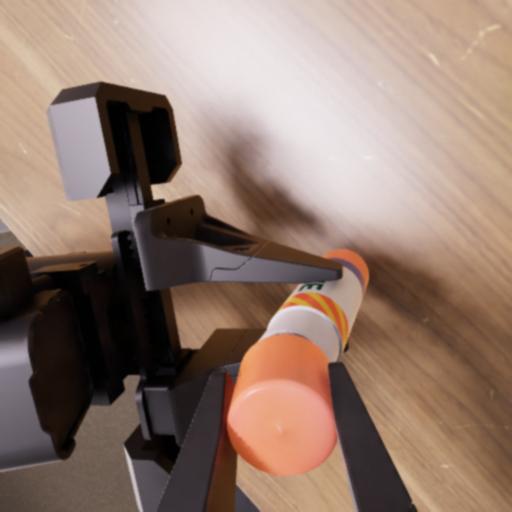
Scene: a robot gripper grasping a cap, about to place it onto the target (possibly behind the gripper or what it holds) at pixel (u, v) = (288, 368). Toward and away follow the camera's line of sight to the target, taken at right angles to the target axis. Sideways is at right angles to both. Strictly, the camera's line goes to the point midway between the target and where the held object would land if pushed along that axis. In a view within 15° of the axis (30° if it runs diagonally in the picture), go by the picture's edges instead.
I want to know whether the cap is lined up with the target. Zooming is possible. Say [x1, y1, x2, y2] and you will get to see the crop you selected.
[220, 280, 390, 450]
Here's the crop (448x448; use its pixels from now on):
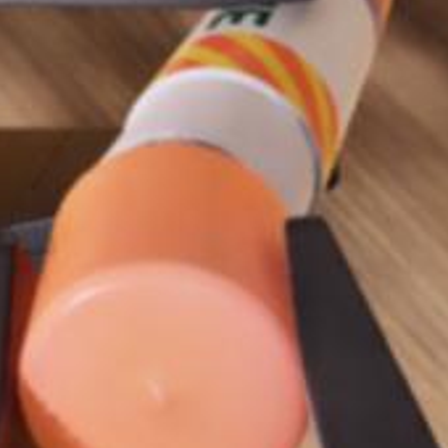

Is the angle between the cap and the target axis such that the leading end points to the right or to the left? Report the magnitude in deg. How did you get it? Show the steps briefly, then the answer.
Leading end at [173, 254]
20 mm back along its center line: [165, 366]
If it were straight, that would be at [114, 361]
The difference has a component of 46.7 px to the right
At about 10.76 px/mm, that's 46.7 / 10.76 = 4.3 mm
Its tail end leans asin(4.3 / 20) = 12° that way, so its leading end points to the left
Answer: Left, 12°

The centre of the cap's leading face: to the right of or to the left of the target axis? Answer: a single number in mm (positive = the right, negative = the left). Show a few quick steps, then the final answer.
Leading end at [173, 254], target at [181, 232]
Gap along the axis ≈ 4.8 mm
Pushed straight on, it lands at [185, 233]
Its miss has a component of 3.9 px to the right
Scale that way ≈ 8.84 px/mm
Offset = 3.9 / 8.84 = 0.4 mm
Answer: 0.4

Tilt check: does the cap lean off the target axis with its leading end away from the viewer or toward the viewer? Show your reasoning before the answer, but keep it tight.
Leading end at [173, 254]
20 mm back along its center line: [165, 366]
If it were straight, that would be at [114, 361]
The difference has a component of 18.7 px toward the viewer
At about 8.39 px/mm, that's 18.7 / 8.39 = 2.2 mm
Its tail end leans asin(2.2 / 20) = 6° that way, so its leading end points away from the viewer
Answer: Away

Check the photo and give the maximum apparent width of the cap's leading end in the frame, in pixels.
247 px

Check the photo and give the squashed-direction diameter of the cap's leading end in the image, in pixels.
217 px

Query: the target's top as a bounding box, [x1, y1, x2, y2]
[81, 134, 287, 326]

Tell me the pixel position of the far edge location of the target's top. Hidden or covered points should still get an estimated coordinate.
[138, 309]

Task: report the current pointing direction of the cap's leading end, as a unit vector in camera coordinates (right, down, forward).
[0.10, -0.26, 0.96]

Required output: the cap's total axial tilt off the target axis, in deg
14°

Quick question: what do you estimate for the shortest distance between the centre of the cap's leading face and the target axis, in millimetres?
0.5 mm
